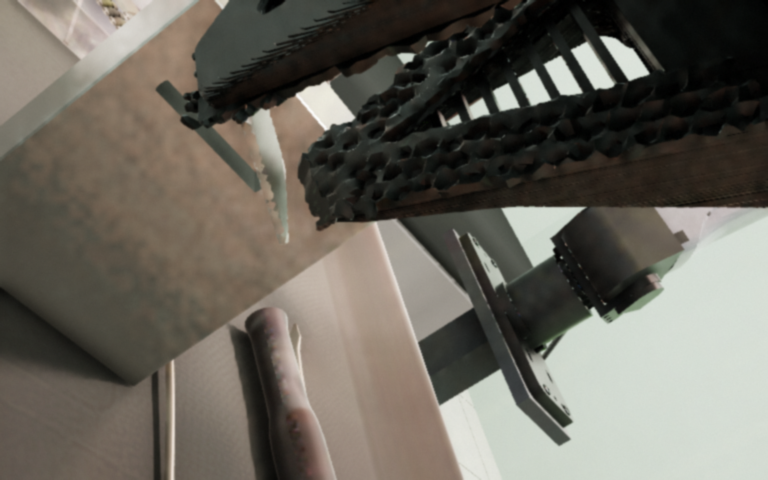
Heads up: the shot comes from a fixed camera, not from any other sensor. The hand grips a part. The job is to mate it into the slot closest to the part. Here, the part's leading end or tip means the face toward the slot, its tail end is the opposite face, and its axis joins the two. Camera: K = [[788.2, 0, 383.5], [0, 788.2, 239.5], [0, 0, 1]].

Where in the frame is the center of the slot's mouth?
(213, 138)
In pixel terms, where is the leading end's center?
(263, 104)
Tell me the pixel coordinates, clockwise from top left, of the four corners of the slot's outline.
(153, 88), (166, 78), (267, 184), (255, 193)
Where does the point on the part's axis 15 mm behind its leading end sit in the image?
(264, 165)
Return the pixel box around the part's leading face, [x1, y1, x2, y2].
[237, 30, 285, 168]
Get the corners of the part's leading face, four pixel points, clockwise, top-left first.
(237, 31), (247, 30), (285, 166), (277, 168)
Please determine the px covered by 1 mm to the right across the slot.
4.7
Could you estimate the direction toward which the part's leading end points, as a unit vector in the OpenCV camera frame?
[-0.11, -0.74, 0.66]
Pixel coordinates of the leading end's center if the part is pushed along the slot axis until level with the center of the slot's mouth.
(262, 42)
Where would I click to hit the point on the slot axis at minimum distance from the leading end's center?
(204, 214)
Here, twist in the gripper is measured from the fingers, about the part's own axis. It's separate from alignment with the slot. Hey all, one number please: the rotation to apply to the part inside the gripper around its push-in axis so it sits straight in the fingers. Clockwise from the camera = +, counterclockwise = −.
-25°
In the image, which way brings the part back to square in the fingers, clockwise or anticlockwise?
anticlockwise
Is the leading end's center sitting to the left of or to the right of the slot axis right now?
right
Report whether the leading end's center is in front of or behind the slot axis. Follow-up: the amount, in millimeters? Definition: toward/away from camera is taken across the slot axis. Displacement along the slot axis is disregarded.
22 mm in front
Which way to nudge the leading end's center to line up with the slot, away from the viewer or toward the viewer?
away
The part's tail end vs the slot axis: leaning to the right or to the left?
right
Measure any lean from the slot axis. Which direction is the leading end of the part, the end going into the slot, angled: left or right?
left
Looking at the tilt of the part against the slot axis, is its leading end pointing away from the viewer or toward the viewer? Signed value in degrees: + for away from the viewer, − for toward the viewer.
-16
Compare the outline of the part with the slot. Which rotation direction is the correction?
Counterclockwise
